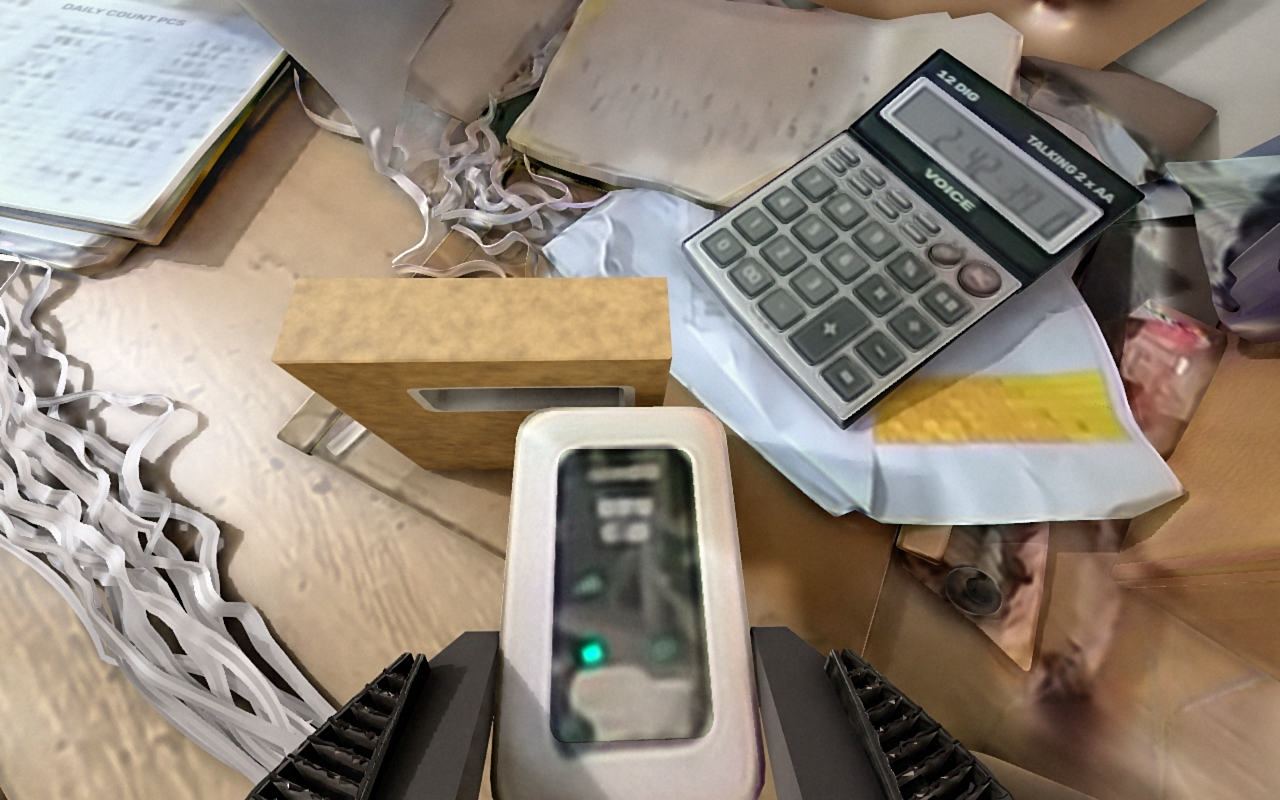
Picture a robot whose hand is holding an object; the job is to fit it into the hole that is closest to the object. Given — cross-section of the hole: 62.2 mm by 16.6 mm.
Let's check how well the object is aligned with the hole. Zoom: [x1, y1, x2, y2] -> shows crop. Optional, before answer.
[240, 150, 890, 800]
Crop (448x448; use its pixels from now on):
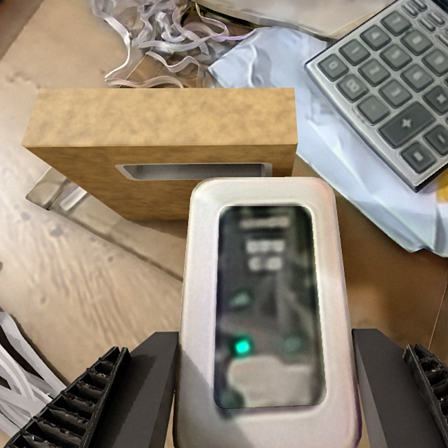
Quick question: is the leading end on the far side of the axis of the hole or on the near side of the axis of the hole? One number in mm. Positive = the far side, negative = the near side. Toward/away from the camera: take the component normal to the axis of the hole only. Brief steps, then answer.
Leading end at (262, 180), hole at (197, 171)
Gap along the axis ≈ 6.2 mm
Pushed straight in, it lands at (262, 167)
Its miss has a component of 5.8 px to the near side
Scale that way ≈ 0.92 px/mm
Offset = 5.8 / 0.92 = 6.3 mm
Final answer: -6.3
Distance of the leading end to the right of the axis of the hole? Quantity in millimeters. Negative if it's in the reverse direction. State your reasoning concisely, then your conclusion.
Leading end at (262, 180), hole at (197, 171)
Gap along the axis ≈ 6.2 mm
Pushed straight in, it lands at (262, 167)
Its miss has a component of 64.9 px right
Scale that way ≈ 2.22 px/mm
Offset = 64.9 / 2.22 = 29.2 mm
Final answer: 29.2
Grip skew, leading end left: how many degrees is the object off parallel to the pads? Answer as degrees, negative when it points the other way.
1
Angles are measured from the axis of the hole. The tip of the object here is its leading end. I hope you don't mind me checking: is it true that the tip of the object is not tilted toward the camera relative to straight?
No
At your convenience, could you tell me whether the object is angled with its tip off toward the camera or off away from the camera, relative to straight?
Toward
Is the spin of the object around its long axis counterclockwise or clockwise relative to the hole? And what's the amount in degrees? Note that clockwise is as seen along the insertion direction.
0°
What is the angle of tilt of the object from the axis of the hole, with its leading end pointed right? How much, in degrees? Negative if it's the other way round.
0
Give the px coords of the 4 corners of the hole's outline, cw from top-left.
(121, 164), (265, 162), (265, 177), (135, 179)
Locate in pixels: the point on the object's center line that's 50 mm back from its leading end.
(265, 301)
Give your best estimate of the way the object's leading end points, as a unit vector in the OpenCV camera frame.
[-0.03, -0.92, 0.38]
